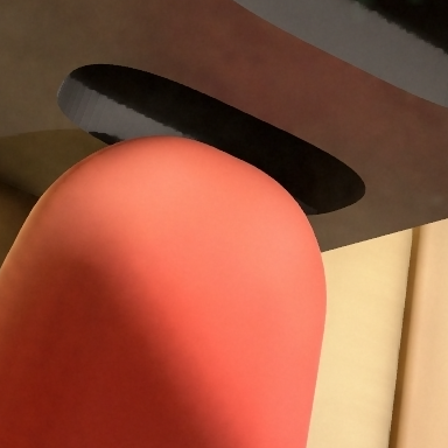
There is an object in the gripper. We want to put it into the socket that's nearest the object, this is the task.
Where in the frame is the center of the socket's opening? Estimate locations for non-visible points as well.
(207, 148)
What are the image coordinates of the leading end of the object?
(210, 161)
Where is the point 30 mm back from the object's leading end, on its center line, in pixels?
(126, 421)
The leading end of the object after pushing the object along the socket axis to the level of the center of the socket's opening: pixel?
(217, 140)
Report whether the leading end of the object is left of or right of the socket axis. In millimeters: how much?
right, 0.8 mm
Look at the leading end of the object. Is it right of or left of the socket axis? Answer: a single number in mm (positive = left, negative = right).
-0.8
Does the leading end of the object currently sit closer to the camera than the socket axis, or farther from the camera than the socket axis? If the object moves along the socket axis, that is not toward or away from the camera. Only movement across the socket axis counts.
closer
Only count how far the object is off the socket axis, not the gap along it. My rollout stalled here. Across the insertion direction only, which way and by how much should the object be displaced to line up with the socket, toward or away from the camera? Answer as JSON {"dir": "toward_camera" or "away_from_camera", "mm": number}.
{"dir": "away_from_camera", "mm": 3.2}
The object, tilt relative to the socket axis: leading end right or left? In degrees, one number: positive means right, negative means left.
+1
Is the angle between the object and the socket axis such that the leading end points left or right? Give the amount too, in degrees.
right, 1 degree
